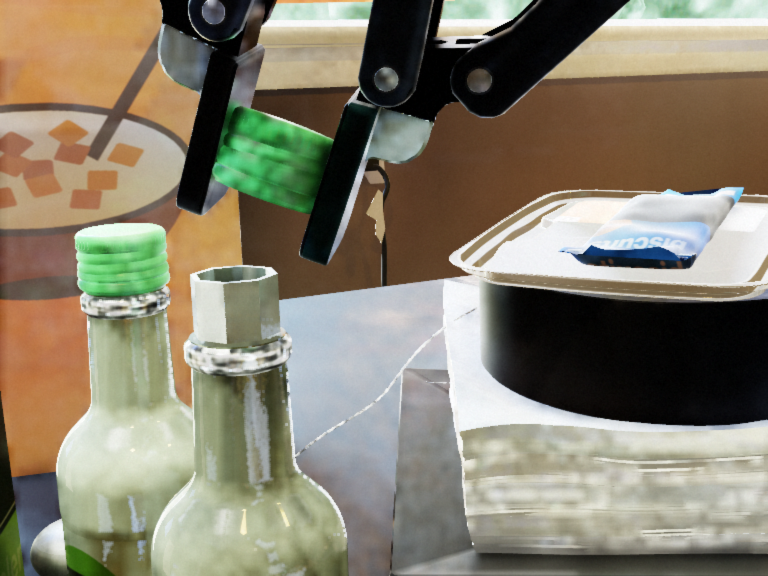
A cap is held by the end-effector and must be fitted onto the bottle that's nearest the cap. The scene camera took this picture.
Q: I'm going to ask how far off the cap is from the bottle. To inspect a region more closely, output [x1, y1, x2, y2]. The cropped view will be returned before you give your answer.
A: [130, 70, 390, 330]
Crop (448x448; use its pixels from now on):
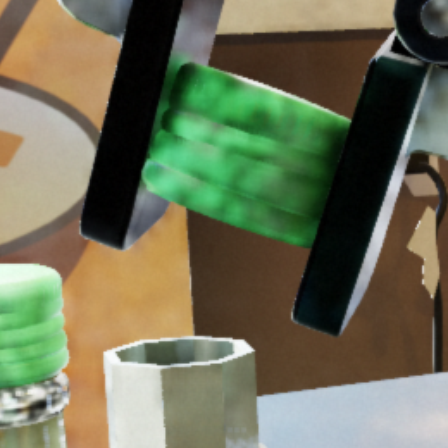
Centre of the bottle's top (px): x=178, y=351
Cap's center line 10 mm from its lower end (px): x=256, y=145
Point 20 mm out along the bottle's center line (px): x=169, y=203
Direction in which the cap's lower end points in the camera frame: [-0.34, 0.93, 0.10]
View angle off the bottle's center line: 78 deg
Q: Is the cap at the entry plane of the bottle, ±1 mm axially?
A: No
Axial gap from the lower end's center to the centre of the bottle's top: 18.5 mm
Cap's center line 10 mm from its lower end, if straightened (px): x=227, y=141
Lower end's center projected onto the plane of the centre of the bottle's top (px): x=238, y=358
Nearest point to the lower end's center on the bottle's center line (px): x=170, y=215
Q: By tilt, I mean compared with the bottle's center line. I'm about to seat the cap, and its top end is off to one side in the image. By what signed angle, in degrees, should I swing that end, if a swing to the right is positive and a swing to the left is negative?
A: -22°
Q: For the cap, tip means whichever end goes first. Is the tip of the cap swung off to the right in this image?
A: No.
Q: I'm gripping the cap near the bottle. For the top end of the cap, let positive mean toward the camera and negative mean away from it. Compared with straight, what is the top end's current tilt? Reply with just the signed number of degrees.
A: -3
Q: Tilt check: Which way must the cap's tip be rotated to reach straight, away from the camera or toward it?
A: The tip must be rotated 3° away from the camera.
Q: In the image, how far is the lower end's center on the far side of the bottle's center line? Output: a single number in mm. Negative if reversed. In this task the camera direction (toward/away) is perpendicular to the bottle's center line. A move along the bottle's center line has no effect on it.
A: -6.5
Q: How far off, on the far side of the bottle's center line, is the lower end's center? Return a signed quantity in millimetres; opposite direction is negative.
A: -6.5
